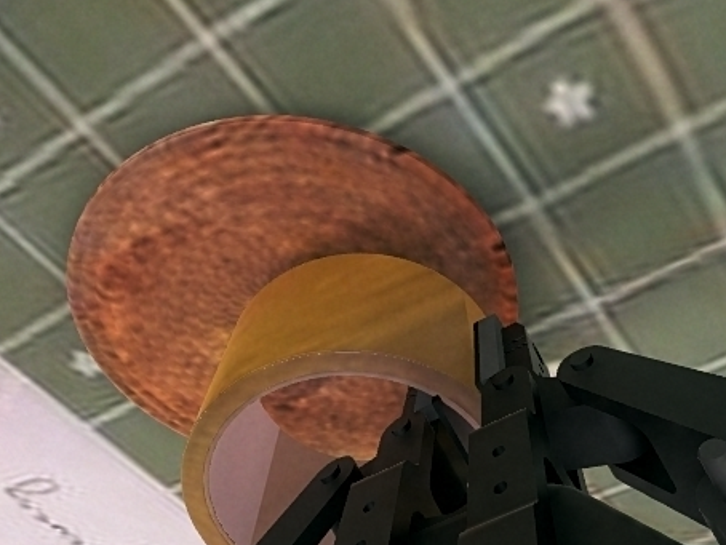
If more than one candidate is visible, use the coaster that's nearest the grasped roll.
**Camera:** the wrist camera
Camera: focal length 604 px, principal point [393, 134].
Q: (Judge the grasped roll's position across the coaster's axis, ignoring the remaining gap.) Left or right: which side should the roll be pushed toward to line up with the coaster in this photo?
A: left
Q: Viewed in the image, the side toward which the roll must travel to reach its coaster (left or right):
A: Left
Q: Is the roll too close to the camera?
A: No.
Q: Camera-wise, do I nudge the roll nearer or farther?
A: nearer
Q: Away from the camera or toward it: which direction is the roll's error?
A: Away from the camera.
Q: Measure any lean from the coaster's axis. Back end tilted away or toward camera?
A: toward
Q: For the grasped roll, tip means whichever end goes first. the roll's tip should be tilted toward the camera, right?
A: yes
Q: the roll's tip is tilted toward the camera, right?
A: no
